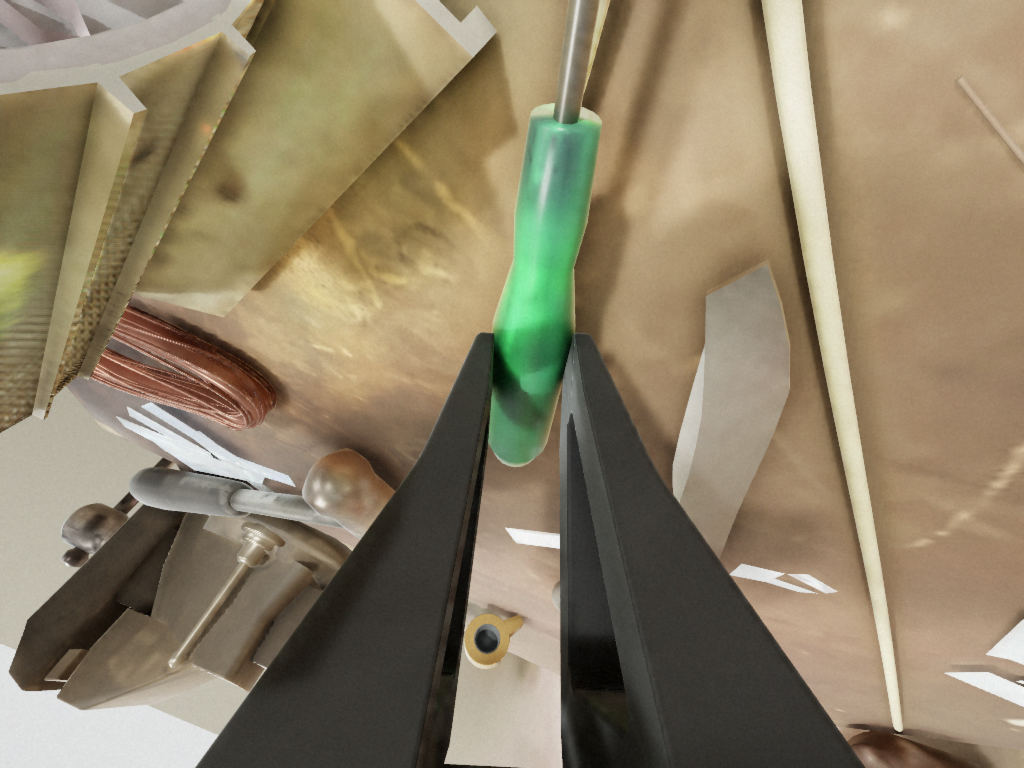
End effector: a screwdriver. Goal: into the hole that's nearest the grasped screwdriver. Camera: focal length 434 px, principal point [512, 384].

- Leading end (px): [514, 449]
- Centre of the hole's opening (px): [487, 638]
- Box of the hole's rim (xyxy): [475, 625, 499, 652]
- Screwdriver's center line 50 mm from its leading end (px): [532, 334]
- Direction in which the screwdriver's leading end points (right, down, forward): [-0.07, 0.59, 0.80]
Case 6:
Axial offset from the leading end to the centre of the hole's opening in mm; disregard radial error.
Can't tell exactly when looking along the axis: probably 227 to 265 mm. A look from the side would settle it.
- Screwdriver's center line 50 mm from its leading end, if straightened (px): [536, 324]
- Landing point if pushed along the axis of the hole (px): [483, 627]
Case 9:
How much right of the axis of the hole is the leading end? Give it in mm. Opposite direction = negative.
-2.7
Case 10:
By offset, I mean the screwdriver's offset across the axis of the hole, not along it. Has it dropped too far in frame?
No
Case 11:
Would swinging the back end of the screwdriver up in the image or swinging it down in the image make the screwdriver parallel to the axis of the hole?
Up
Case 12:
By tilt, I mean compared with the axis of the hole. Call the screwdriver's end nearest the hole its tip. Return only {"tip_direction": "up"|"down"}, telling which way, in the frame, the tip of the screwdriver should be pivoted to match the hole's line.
{"tip_direction": "down"}
